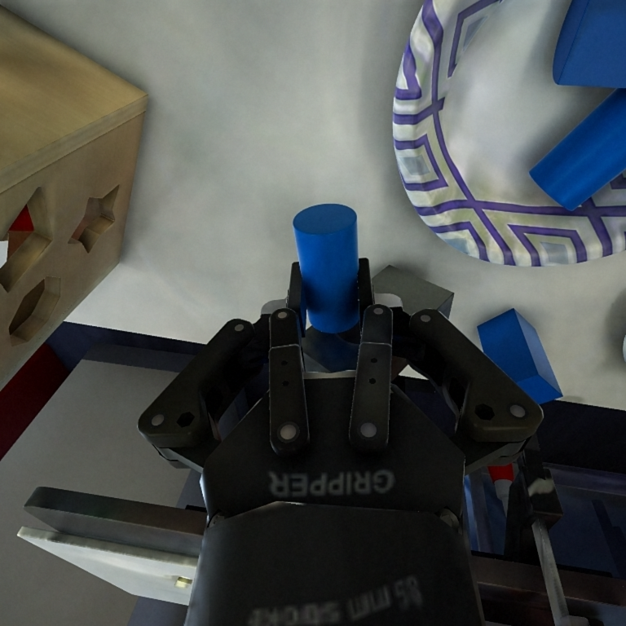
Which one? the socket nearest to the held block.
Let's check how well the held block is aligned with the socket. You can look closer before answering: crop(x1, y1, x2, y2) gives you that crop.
crop(220, 180, 420, 380)
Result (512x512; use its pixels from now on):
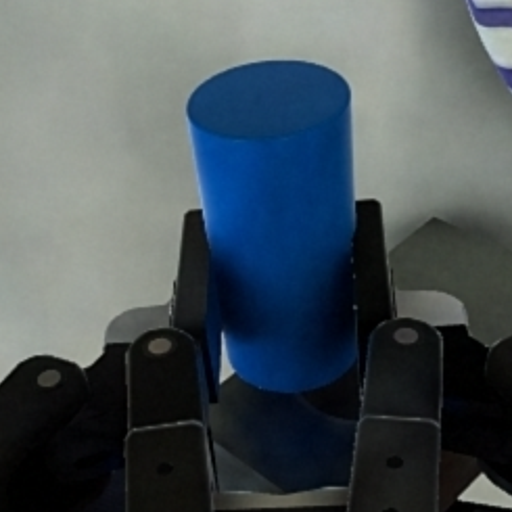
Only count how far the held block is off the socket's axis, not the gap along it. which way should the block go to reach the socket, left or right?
right
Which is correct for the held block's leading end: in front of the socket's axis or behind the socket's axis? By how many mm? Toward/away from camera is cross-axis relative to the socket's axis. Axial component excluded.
1 mm in front
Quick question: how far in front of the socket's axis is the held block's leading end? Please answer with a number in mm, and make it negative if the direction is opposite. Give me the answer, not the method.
1
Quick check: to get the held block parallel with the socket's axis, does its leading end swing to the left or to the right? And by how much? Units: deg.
1 deg left
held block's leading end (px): [292, 345]
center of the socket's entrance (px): [360, 370]
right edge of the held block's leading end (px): [360, 342]
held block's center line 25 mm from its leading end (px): [283, 254]
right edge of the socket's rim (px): [428, 368]
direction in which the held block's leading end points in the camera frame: [0.11, 0.74, 0.67]
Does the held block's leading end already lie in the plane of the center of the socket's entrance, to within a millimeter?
no
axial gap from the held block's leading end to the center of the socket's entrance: 10 mm
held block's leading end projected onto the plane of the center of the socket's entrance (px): [295, 376]
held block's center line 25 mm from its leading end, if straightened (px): [285, 256]
